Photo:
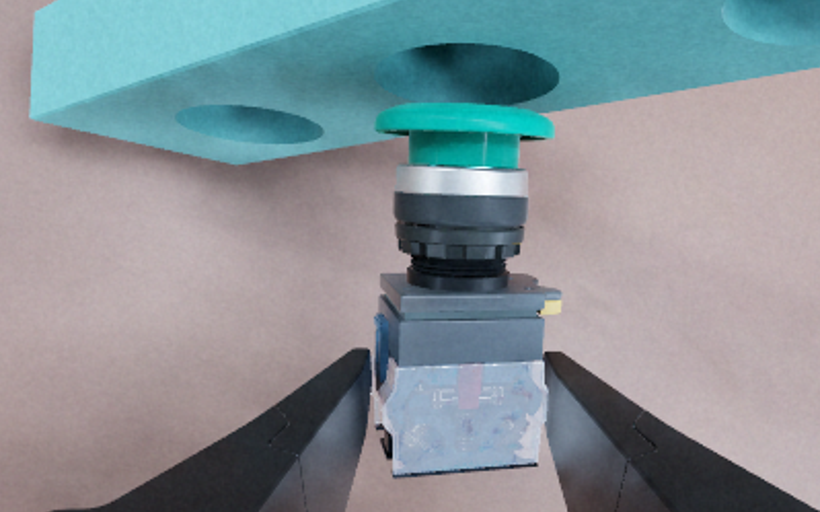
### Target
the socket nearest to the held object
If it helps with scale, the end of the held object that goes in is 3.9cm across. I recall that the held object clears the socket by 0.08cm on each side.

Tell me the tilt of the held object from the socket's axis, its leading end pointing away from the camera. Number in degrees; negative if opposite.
-12
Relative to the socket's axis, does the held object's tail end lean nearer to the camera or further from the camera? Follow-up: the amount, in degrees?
Further, 12°
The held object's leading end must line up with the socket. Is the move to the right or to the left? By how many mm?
Right, 0.1 mm
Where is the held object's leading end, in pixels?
(464, 106)
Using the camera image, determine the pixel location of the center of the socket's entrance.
(466, 80)
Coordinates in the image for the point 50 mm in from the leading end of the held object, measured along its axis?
(455, 330)
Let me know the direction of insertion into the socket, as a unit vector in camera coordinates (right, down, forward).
[0.03, -1.00, 0.03]
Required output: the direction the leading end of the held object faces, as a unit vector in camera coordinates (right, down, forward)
[0.04, -0.98, -0.17]
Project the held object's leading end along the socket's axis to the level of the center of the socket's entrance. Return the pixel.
(465, 77)
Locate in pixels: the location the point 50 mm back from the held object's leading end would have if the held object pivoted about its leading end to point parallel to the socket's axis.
(459, 337)
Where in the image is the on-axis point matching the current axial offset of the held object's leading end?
(465, 108)
